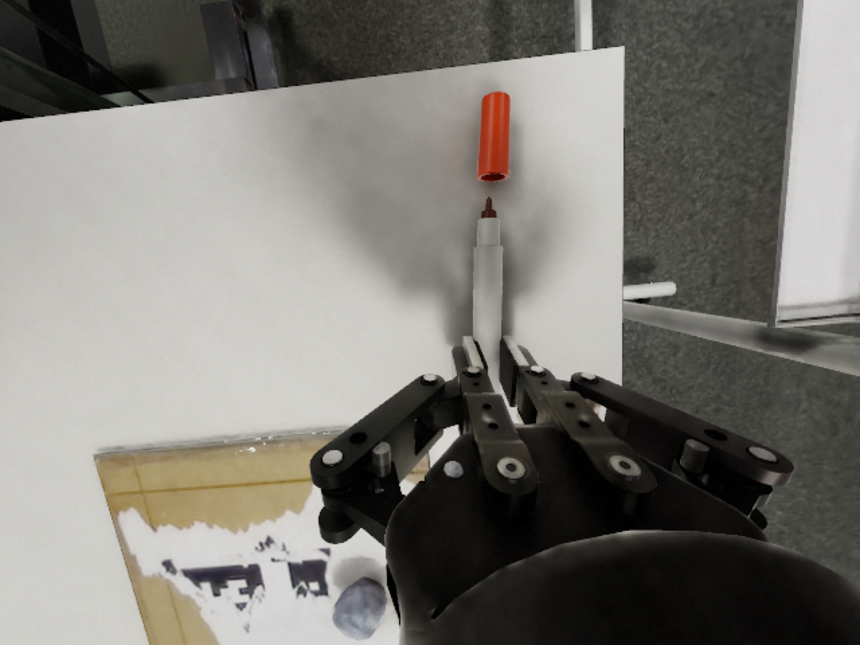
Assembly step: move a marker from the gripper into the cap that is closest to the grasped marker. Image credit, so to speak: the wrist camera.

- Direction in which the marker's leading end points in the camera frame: [-0.01, -0.99, -0.12]
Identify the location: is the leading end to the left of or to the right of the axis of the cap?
Left
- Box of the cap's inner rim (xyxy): [481, 173, 504, 180]
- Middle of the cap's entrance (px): [492, 177]
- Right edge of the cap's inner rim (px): [504, 176]
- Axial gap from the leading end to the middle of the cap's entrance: 8.8 mm
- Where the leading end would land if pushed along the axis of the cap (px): [489, 177]
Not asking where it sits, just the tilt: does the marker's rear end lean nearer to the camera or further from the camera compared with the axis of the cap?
Nearer
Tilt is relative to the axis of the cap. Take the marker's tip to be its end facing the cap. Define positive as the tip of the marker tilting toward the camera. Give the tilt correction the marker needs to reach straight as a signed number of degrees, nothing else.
3
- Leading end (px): [489, 195]
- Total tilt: 3 deg
